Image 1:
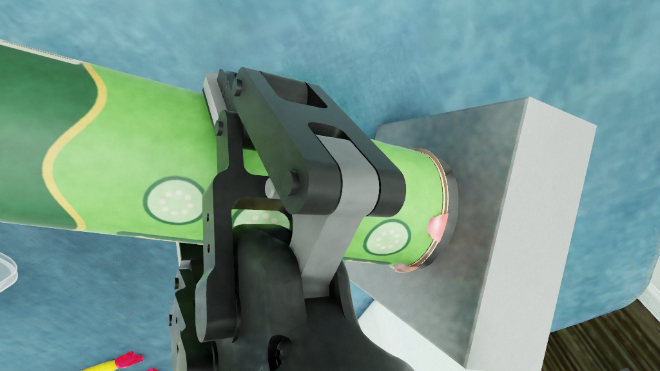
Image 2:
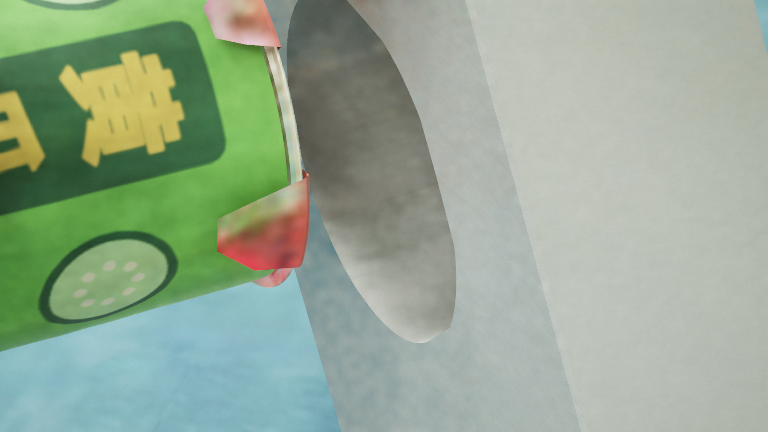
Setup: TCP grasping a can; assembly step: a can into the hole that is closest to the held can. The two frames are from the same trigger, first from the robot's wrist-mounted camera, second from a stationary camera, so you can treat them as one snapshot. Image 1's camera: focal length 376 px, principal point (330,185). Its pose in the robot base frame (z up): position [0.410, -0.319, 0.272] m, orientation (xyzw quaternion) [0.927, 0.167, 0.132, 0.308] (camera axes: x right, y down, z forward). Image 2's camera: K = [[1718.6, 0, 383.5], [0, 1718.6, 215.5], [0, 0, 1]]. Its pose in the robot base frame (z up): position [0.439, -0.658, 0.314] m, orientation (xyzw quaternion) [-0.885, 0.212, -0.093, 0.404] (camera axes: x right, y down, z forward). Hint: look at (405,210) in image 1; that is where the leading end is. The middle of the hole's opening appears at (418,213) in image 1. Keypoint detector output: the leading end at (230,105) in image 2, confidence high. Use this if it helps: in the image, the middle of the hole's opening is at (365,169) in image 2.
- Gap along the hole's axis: 21.9 mm
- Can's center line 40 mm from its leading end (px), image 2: (15,156)
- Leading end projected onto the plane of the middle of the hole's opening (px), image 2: (338,72)
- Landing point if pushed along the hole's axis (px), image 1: (437,218)
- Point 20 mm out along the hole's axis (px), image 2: (267,200)

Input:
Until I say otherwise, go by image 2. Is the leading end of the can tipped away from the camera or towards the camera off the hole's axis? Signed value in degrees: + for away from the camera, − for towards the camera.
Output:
+3

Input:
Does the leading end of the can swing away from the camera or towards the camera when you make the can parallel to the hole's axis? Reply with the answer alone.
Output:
Towards

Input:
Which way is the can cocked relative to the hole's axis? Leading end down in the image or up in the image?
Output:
Down

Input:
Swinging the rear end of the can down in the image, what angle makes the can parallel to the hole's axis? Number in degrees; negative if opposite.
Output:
+3
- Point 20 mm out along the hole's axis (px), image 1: (391,206)

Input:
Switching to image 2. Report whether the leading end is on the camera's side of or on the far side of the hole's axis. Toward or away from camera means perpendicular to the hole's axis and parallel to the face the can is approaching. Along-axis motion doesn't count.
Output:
Camera's side

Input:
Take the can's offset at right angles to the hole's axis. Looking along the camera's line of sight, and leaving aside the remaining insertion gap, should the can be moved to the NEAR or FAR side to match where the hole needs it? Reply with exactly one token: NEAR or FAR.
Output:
FAR

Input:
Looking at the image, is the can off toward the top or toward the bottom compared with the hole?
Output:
It's off toward the top of the image.
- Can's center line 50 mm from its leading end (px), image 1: (324,195)

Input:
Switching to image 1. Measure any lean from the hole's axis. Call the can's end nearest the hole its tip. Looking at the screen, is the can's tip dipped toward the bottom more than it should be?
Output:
No

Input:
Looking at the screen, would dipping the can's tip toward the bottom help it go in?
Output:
Yes
